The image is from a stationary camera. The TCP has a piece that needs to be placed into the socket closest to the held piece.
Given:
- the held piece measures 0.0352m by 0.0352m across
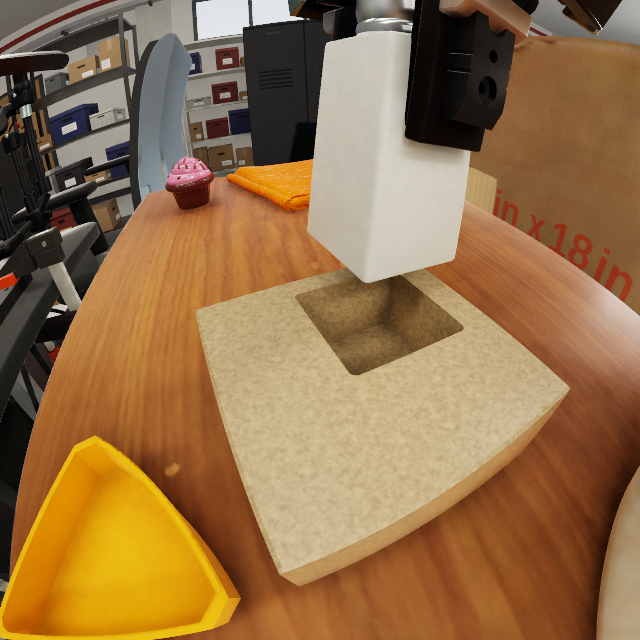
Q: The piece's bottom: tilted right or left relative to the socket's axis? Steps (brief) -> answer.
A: Bottom at [379, 245]
50 mm back along its center line: [397, 82]
If it were straight, that would be at [384, 81]
The difference has a component of 12.5 px right
At about 3.79 px/mm, that's 12.5 / 3.79 = 3.3 mm
Its back end leans asin(3.3 / 50) = 4° that way, so its bottom points left
Answer: left
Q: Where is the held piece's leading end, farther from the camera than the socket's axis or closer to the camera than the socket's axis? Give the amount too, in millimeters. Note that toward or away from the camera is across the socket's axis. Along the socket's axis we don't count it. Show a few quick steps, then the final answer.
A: Bottom at [379, 245], socket at [377, 311]
Gap along the axis ≈ 12.1 mm
Pushed straight in, it lands at [377, 277]
Its miss has a component of 33.2 px farther from the camera
Scale that way ≈ 1.78 px/mm
Offset = 33.2 / 1.78 = 18.7 mm
Answer: farther, 18.7 mm
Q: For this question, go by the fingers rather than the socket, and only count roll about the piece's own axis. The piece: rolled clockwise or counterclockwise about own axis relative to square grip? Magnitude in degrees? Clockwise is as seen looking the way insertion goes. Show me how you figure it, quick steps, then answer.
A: Across its bottom, its midline runs from [330, 255] to [419, 237]
Square in the fingers, that would run from [330, 254] to [420, 237]
So it's rolled about 1° counterclockwise
Answer: counterclockwise, 1°
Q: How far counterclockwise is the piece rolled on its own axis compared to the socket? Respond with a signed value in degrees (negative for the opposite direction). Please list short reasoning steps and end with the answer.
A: Across its bottom, its midline runs from [330, 255] to [419, 237]
Matched to the socket, that would run from [329, 254] to [420, 238]
So it's rolled about 2° counterclockwise
Answer: 2
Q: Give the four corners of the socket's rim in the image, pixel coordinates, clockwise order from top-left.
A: [293, 295], [392, 268], [466, 328], [352, 377]
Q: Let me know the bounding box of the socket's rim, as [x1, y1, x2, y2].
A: [293, 268, 466, 377]
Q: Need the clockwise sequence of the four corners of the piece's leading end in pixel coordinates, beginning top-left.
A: [305, 232], [388, 218], [455, 261], [364, 286]
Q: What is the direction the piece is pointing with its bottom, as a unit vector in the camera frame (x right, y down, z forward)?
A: [-0.03, 0.76, 0.65]
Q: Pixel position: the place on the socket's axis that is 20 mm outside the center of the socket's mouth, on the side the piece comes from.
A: [382, 248]
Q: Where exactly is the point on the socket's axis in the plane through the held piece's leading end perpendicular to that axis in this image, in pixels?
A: [380, 274]
